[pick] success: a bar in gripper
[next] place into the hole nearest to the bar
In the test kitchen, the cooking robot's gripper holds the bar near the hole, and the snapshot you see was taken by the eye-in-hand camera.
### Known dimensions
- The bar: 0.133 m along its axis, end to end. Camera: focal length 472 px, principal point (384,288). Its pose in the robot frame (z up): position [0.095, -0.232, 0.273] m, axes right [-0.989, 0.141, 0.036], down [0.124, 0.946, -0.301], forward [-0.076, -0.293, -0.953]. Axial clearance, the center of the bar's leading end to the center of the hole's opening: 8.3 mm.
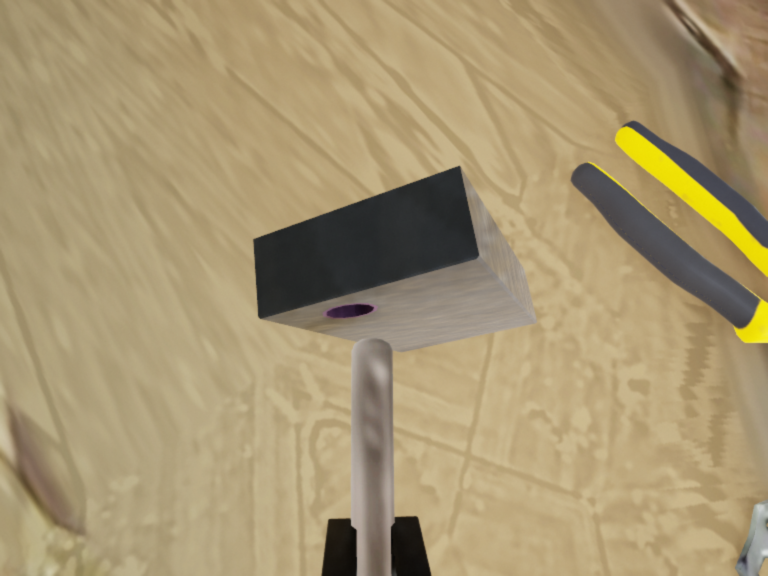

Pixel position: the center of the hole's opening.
(350,311)
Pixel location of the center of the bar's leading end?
(371,337)
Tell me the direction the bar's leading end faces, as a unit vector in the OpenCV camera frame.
[-0.02, -0.98, 0.19]
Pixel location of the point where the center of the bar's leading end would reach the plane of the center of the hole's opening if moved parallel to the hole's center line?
(367,310)
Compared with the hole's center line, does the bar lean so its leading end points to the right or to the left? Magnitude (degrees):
Right, 7°
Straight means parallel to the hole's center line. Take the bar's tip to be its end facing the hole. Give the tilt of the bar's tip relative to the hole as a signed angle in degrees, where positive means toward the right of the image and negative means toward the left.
+7°
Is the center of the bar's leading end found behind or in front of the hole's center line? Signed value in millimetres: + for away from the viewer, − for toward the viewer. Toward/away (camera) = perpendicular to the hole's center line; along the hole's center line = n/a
+2.1
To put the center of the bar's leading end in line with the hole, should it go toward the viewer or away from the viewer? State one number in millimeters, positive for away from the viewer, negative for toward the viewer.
-2.1
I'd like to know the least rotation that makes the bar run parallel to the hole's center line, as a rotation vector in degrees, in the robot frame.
[7, 0, 7]
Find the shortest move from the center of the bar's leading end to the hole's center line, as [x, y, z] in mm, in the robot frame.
[5.2, 0.0, 2.0]
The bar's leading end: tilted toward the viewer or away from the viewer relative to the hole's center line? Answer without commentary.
Toward
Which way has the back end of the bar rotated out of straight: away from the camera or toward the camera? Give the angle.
Away from the camera, 7°
